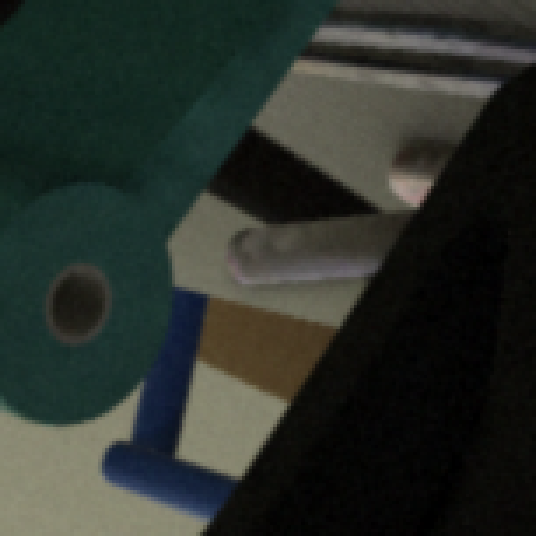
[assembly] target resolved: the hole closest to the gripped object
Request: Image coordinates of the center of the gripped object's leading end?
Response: x=248, y=256
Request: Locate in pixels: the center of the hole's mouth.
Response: x=78, y=304
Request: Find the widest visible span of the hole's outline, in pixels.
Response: 68
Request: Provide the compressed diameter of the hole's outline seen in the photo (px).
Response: 52
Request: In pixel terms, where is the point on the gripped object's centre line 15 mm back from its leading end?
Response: x=341, y=247
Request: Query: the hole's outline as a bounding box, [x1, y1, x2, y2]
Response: [50, 270, 104, 337]
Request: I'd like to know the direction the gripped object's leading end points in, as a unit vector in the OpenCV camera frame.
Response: [-0.44, 0.13, 0.89]
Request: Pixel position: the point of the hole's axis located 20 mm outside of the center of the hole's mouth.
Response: x=239, y=348
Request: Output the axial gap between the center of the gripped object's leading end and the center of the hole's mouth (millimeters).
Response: 19.3
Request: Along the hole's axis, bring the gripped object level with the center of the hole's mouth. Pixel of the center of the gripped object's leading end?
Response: x=92, y=220
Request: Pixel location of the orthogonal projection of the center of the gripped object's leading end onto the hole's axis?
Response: x=234, y=346
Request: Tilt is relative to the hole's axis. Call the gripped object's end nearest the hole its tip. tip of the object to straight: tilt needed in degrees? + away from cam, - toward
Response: -18°
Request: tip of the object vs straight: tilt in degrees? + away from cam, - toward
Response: +18°
